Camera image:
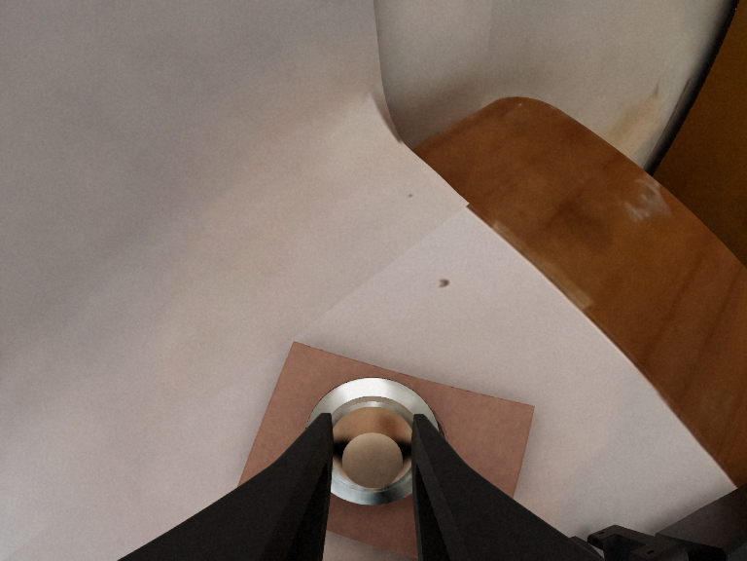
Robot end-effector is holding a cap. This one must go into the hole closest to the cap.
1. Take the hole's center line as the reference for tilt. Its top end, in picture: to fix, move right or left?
left
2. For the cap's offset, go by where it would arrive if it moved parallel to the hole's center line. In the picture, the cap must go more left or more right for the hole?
More right
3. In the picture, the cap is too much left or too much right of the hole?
Too much left
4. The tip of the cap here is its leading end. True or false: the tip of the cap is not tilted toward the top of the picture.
False
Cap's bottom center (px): (372, 442)
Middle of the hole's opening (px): (395, 446)
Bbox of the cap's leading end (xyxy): [304, 376, 439, 502]
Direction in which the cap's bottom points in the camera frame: [-0.01, 0.16, 0.99]
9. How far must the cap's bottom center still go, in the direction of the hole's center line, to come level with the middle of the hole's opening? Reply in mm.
Can't tell exactly when looking along the axis: about 34 to 52 mm. A side view would settle it.
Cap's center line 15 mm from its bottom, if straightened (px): (367, 439)
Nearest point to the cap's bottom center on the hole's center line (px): (390, 441)
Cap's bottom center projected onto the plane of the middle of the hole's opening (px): (380, 447)
